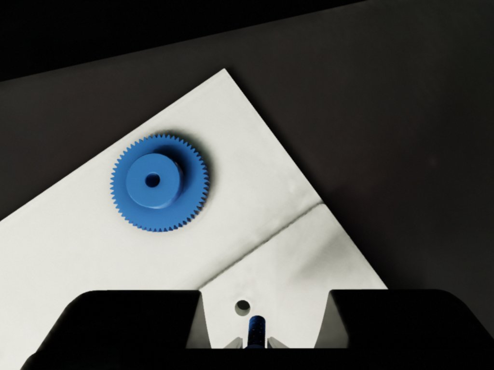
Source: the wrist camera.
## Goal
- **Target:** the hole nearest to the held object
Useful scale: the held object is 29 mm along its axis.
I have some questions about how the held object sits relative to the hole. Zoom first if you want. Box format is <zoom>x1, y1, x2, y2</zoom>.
<zoom>210, 270, 310, 370</zoom>
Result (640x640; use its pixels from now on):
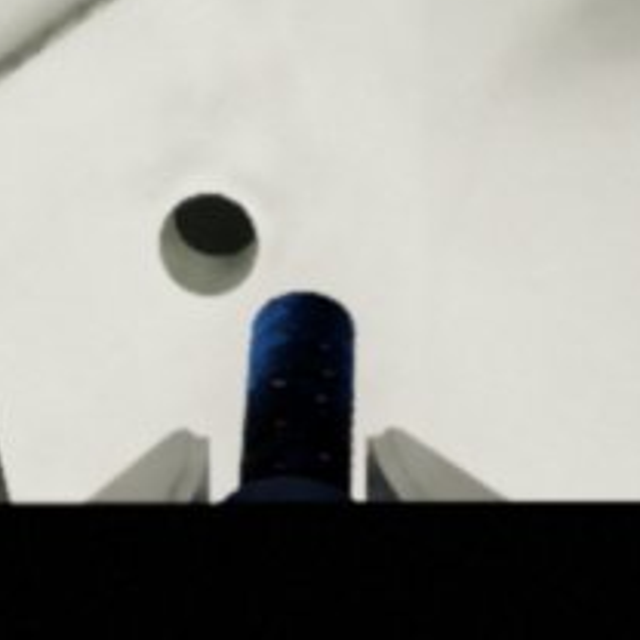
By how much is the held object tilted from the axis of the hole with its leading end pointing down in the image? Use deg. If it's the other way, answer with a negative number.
-28
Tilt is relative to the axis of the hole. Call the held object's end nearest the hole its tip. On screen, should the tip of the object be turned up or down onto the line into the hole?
down
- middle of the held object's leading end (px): (303, 328)
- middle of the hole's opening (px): (208, 244)
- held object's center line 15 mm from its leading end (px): (295, 481)
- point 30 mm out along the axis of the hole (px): (183, 336)
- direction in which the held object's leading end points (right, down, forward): [0.07, -0.35, 0.93]
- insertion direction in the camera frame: [0.05, 0.13, 0.99]
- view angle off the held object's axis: 43 deg
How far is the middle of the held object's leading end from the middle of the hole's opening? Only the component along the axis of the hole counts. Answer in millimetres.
Can't tell exactly when looking along the axis: probably 21 to 43 mm. A look from the side would settle it.
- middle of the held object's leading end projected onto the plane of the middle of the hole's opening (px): (309, 246)
